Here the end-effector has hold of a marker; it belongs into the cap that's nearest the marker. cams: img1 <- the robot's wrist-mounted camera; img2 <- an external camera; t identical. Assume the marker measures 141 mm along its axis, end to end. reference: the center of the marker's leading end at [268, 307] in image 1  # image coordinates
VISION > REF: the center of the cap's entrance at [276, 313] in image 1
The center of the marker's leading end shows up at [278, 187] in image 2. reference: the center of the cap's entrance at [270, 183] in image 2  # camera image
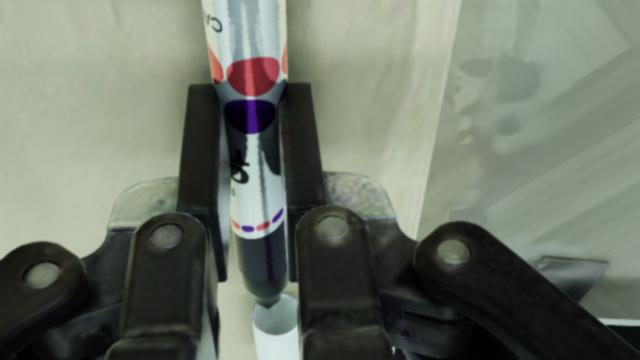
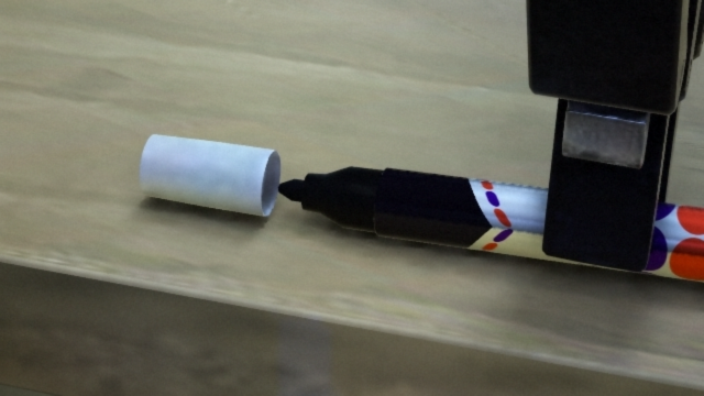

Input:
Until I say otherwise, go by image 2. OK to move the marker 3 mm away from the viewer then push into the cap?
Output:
No. That move goes the wrong way. Shift the marker 3 mm toward the viewer. Then push it straight in.
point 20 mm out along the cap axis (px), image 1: [273, 271]
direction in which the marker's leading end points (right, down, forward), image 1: [-0.01, 0.68, 0.73]
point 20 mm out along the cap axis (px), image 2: [361, 197]
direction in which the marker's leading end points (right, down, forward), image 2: [-0.96, -0.13, 0.23]
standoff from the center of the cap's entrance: 1 mm
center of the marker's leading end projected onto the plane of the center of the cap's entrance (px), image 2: [273, 187]
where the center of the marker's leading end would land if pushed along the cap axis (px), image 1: [268, 308]
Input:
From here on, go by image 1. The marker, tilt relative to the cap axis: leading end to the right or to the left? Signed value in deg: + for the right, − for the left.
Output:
-1
